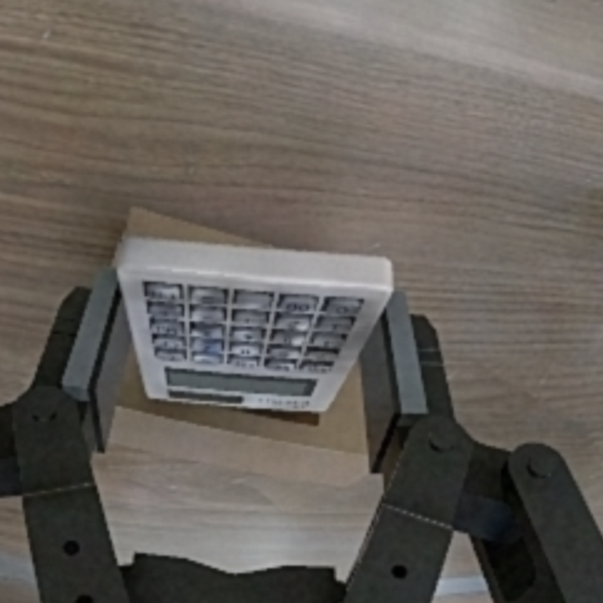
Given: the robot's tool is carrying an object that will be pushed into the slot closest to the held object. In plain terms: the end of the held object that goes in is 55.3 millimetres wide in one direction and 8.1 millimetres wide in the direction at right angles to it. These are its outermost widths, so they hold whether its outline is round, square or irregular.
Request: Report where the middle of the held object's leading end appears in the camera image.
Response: (237, 395)

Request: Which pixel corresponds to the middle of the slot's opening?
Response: (238, 393)

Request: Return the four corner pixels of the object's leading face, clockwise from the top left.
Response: (150, 375), (325, 389), (325, 413), (147, 398)

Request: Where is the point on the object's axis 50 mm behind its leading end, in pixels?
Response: (246, 335)

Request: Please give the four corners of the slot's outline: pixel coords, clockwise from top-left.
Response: (154, 355), (320, 392), (319, 427), (148, 391)

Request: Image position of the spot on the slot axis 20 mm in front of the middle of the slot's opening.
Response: (258, 368)

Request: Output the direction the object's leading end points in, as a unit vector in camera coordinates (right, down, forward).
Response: [-0.05, 0.62, 0.79]

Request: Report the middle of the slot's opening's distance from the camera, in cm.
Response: 23.4 cm

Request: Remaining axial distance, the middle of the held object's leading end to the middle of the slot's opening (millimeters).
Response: 20.0 mm

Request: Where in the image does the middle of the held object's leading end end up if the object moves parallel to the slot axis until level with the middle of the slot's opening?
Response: (218, 418)

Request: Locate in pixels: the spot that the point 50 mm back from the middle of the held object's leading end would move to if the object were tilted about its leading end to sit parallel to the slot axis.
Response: (300, 317)

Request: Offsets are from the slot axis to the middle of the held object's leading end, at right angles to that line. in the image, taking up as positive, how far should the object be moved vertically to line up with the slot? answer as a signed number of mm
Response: +10.3 mm

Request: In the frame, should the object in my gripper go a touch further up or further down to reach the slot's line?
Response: up

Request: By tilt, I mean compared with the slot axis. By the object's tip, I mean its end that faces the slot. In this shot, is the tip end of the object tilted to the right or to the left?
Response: It's tilted to the right.

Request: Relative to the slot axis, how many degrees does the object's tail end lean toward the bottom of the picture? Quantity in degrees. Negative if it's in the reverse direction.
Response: +7

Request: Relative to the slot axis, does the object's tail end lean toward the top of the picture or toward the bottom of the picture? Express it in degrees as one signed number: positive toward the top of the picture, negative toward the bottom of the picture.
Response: -7

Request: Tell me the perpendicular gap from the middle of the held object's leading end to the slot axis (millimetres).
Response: 12.4 mm
